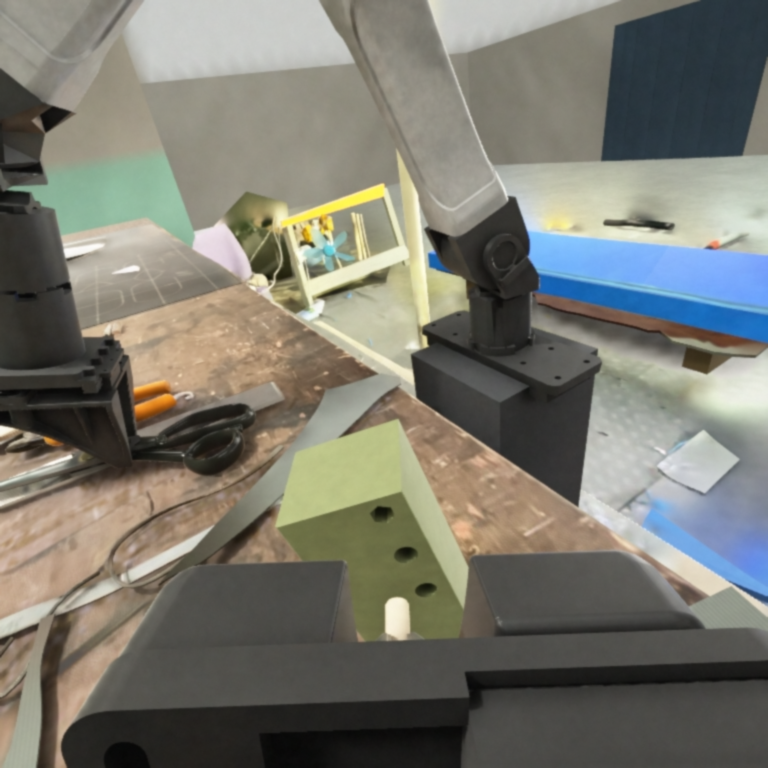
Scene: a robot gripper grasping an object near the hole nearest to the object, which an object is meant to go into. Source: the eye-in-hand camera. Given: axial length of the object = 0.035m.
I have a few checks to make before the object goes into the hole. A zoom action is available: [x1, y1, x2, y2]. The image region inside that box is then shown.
[310, 510, 470, 670]
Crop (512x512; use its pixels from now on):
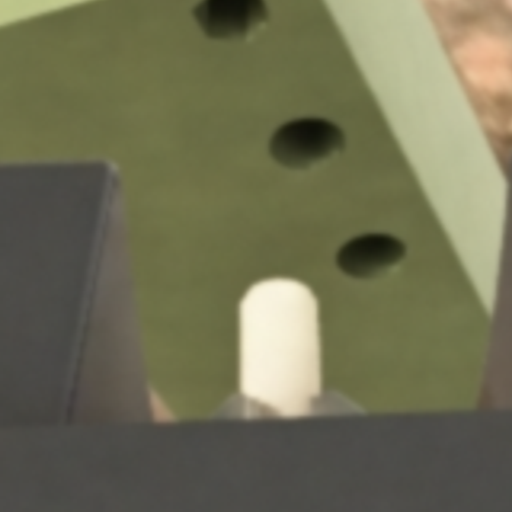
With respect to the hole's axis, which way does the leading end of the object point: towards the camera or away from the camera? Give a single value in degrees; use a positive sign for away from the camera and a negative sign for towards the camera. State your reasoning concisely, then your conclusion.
Leading end at (278, 288)
10 mm back along its center line: (280, 389)
If it were straight, that would be at (281, 380)
The difference has a component of 11.6 px away from the camera
At about 5.34 px/mm, that's 11.6 / 5.34 = 2.2 mm
Its tail end leans asin(2.2 / 10) = 13° that way, so its leading end points towards the camera
Answer: -13
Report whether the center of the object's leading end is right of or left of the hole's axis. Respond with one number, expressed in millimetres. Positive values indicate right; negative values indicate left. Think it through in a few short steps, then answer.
Leading end at (278, 288), hole at (307, 144)
Gap along the axis ≈ 15.1 mm
Pushed straight in, it lands at (275, 169)
Its miss has a component of 32.5 px left
Scale that way ≈ 8.39 px/mm
Offset = 32.5 / 8.39 = 3.9 mm
Answer: -3.9
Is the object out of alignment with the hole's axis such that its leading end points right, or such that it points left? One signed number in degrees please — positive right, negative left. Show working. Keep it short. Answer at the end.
Leading end at (278, 288)
10 mm back along its center line: (280, 389)
If it were straight, that would be at (281, 380)
The difference has a component of 1.3 px left
At about 9.55 px/mm, that's 1.3 / 9.55 = 0.1 mm
Its tail end leans asin(0.1 / 10) = 1° that way, so its leading end points right
Answer: +1
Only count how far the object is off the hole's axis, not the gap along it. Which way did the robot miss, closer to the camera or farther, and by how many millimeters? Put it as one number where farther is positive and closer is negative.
+4.5 mm
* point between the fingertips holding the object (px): (280, 431)
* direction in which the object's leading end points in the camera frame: [0.00, -0.69, 0.73]
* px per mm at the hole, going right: 8.5
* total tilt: 13°
